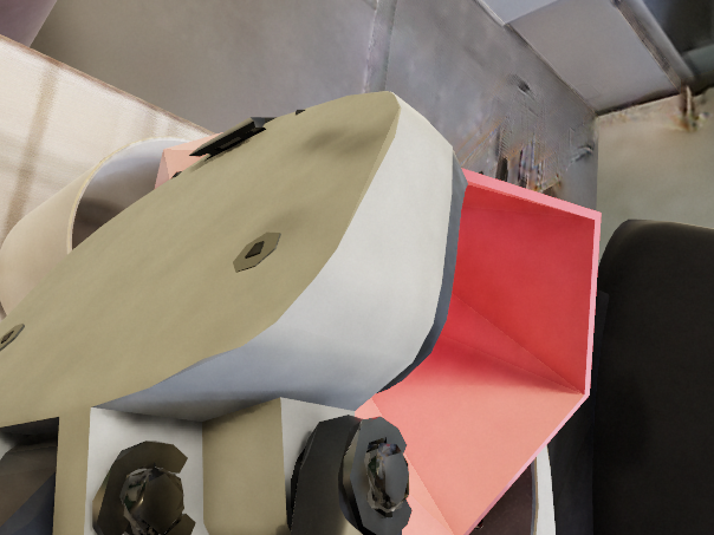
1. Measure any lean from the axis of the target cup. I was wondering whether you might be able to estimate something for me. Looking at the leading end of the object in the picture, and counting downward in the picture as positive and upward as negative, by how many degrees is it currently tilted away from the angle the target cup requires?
-21°
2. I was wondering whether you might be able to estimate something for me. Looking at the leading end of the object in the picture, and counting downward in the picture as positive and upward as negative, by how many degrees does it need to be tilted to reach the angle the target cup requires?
+21°
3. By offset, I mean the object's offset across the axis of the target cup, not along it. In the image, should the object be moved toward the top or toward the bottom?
Bottom
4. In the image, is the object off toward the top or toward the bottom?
Top
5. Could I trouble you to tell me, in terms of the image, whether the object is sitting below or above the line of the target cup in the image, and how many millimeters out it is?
Above, 6.4 mm
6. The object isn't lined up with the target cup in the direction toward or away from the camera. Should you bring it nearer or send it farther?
Nearer
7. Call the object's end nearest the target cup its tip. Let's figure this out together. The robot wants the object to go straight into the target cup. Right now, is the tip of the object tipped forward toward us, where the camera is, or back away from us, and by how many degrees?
Back away from us, 20 degrees.
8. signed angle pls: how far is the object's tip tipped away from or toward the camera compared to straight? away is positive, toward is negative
+20°
